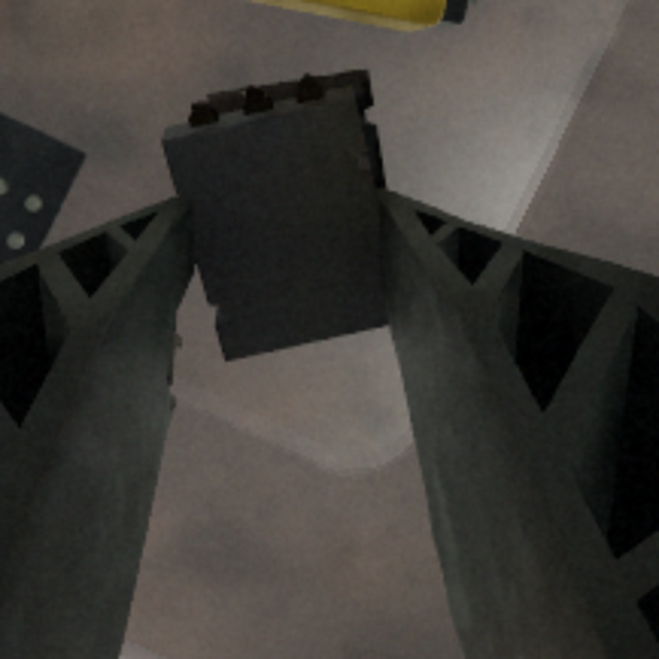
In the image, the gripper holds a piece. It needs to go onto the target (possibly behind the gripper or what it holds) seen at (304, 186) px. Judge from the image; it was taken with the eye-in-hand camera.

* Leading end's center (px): (287, 216)
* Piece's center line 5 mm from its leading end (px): (287, 236)
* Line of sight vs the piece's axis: 24°
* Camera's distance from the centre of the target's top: 11.4 cm
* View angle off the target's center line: 7°
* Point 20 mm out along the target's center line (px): (305, 213)
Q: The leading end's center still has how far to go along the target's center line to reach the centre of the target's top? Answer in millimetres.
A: Unclear when looking along the axis: probably 5 to 18 mm. A side view would settle it.
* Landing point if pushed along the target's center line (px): (288, 199)
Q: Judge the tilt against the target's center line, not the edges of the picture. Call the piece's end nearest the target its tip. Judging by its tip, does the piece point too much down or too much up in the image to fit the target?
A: up
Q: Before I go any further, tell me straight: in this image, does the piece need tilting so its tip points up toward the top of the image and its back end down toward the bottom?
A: No
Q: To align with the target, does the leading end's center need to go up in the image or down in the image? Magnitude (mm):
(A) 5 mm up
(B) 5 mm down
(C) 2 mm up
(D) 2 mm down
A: C
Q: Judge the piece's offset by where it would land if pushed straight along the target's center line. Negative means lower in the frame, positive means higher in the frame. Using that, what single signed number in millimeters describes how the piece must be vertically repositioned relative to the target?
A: +2 mm
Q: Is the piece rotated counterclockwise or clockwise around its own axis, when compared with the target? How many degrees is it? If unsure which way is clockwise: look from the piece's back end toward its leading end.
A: Counterclockwise, 4°
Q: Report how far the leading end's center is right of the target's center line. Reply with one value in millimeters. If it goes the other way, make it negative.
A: -2
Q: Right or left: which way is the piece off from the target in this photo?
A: It's off to the left.
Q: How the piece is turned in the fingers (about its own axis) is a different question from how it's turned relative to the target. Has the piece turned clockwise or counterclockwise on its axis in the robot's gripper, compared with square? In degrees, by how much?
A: Counterclockwise, 12°
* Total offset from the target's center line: 2 mm
